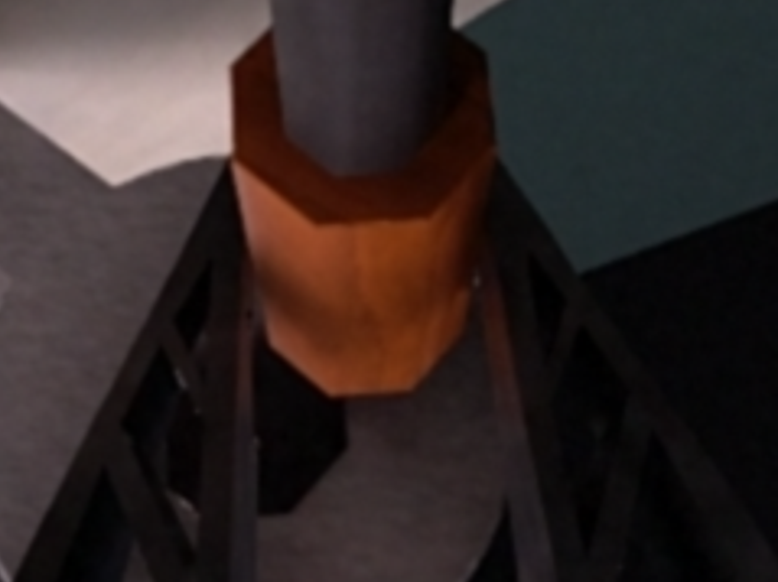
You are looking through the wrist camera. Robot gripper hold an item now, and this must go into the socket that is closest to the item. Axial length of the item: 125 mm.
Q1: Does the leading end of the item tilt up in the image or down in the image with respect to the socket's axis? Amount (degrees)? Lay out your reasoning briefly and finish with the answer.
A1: Leading end at (364, 302)
30 mm back along its center line: (362, 161)
If it were straight, that would be at (353, 198)
The difference has a component of 37.7 px up in the image
At about 13.51 px/mm, that's 37.7 / 13.51 = 2.8 mm
Its back end leans asin(2.8 / 30) = 5° that way, so its leading end points down in the image
Answer: Down, 5°
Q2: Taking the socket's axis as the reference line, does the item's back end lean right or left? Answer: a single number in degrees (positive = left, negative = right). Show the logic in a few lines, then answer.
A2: Leading end at (364, 302)
30 mm back along its center line: (362, 161)
If it were straight, that would be at (353, 198)
The difference has a component of 8.1 px right
At about 14.28 px/mm, that's 8.1 / 14.28 = 0.6 mm
Its back end leans asin(0.6 / 30) = 1° that way, so its leading end points left
Answer: -1
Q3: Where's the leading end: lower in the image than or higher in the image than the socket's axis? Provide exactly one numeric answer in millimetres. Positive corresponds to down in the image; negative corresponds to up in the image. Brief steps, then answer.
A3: Leading end at (364, 302), socket at (241, 412)
Gap along the axis ≈ 8.2 mm
Pushed straight in, it lands at (366, 323)
Its miss has a component of 89.6 px up in the image
Scale that way ≈ 10.43 px/mm
Offset = 89.6 / 10.43 = 8.6 mm
Answer: -8.6
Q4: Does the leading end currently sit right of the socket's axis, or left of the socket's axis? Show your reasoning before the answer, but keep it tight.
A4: Leading end at (364, 302), socket at (241, 412)
Gap along the axis ≈ 8.2 mm
Pushed straight in, it lands at (366, 323)
Its miss has a component of 123.1 px right
Scale that way ≈ 10.62 px/mm
Offset = 123.1 / 10.62 = 11.6 mm
Answer: Right
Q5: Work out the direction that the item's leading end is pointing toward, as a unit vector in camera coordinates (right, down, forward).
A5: [-0.03, 0.37, 0.93]
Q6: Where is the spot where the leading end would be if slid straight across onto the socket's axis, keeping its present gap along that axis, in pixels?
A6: (231, 396)
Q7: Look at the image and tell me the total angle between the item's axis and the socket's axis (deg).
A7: 5°
